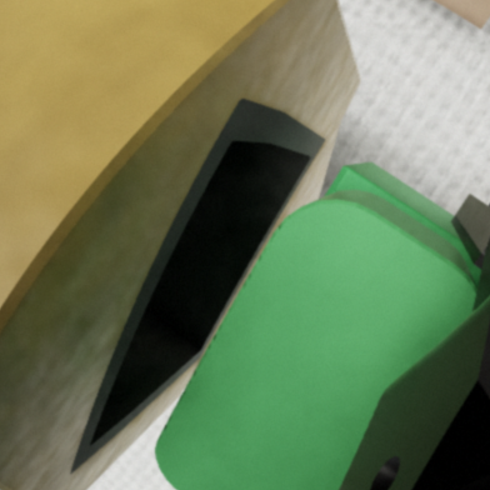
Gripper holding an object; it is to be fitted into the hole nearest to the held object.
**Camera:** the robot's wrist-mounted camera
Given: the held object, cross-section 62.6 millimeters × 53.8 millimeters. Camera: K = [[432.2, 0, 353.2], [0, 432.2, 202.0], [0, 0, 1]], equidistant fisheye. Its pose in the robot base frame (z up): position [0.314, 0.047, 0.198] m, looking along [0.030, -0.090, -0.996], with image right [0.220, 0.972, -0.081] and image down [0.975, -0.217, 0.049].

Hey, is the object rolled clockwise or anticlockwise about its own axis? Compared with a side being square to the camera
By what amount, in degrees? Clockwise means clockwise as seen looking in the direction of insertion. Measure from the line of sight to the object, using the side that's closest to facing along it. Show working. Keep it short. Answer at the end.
Across its leading end, its midline runs from (203, 400) to (350, 160)
Square to the camera, that would run from (179, 424) to (352, 173)
So it's rolled about 27° anticlockwise
Final answer: 27° anticlockwise
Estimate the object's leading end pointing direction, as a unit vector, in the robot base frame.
[-0.72, -0.70, -0.02]
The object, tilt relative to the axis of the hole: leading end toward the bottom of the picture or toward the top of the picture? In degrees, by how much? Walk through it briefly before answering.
Leading end at (265, 298)
20 mm back along its center line: (351, 355)
If it were straight, that would be at (352, 352)
The difference has a component of 2.9 px toward the bottom of the picture
At about 5.1 px/mm, that's 2.9 / 5.1 = 0.6 mm
Its rear end leans asin(0.6 / 20) = 2° that way, so its leading end points toward the top of the picture
Final answer: 2° up
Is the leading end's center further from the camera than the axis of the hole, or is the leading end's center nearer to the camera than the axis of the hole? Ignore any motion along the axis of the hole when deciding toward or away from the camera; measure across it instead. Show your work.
Leading end at (265, 298), hole at (209, 284)
Gap along the axis ≈ 11.5 mm
Pushed straight in, it lands at (216, 265)
Its miss has a component of 4.0 px nearer to the camera
Scale that way ≈ 1.11 px/mm
Offset = 4.0 / 1.11 = 3.6 mm
Final answer: Nearer
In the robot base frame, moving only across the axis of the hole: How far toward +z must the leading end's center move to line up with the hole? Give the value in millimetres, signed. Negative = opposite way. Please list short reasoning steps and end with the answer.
Move toward the bottom of the picture ≈ 4.0 mm, along [0.66, -0.64, 0.39]
Move further from the camera ≈ 3.6 mm, along [0.28, -0.28, -0.92]
z: 4.0 × 0.39 + 3.6 × -0.92 = -1.8 mm
Final answer: -1.8
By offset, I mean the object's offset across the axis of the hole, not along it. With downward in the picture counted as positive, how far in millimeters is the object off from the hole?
-4.0 mm
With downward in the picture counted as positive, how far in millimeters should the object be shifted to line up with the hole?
+4.0 mm
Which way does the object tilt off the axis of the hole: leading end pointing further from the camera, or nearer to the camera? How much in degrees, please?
1° further
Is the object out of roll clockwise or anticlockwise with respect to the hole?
Anticlockwise
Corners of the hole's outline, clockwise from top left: (236, 132), (311, 156), (200, 350), (88, 450)
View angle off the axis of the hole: 77°
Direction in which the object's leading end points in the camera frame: [-0.84, -0.55, 0.06]
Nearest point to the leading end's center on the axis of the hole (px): (255, 315)
